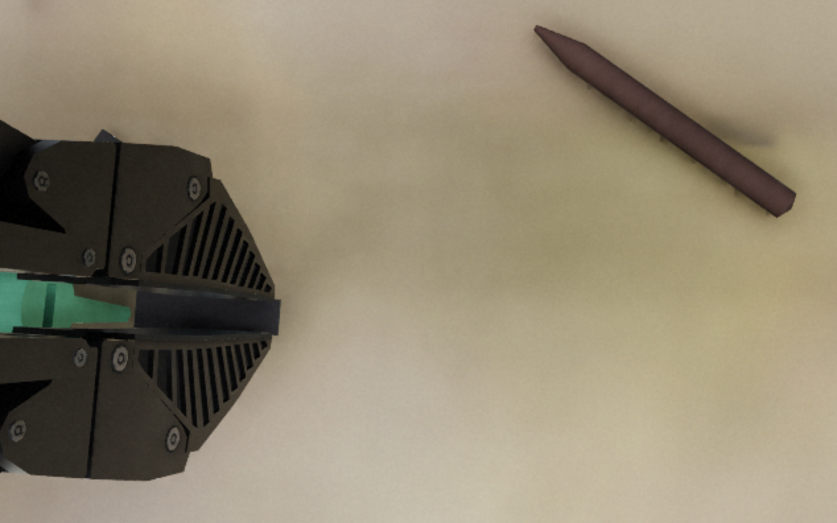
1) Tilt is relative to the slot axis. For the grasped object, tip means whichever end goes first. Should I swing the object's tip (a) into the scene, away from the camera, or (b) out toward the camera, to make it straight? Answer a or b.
a
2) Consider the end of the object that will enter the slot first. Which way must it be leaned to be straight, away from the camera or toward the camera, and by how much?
Away from the camera, 6°
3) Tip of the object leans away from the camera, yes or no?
No
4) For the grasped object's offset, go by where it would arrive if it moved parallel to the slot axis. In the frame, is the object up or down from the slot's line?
It's up from the line in the frame.
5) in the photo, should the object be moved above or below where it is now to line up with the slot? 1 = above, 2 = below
2
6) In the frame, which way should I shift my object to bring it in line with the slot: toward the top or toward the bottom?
bottom
